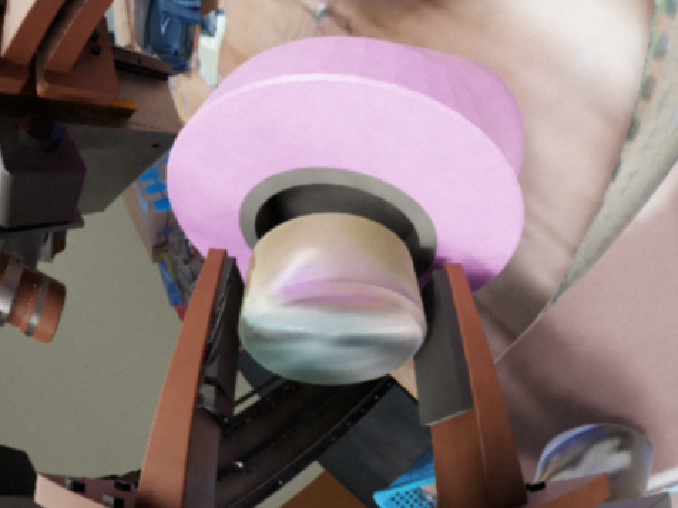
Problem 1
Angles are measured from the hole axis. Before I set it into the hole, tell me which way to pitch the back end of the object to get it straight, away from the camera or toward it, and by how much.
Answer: Away from the camera by 12.4°

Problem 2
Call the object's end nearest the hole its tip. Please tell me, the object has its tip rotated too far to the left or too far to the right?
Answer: Too far to the left.

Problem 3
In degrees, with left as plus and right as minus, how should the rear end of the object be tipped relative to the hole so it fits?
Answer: +8.8°

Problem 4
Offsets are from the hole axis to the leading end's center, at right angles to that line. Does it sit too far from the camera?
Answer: Yes.

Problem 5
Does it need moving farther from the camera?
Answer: No.

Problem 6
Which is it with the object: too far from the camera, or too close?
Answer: Too far from the camera, 3 mm.
